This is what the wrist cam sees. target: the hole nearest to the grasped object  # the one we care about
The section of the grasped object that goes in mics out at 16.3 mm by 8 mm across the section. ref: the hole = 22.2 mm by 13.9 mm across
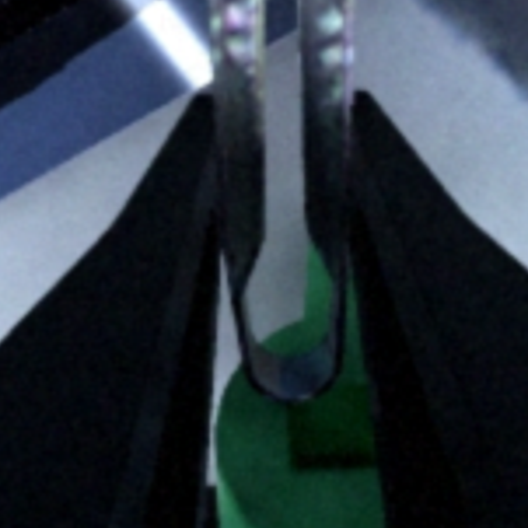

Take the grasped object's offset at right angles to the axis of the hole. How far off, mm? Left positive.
11 mm

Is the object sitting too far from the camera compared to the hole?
Yes

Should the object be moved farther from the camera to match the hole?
No

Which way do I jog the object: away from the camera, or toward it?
toward
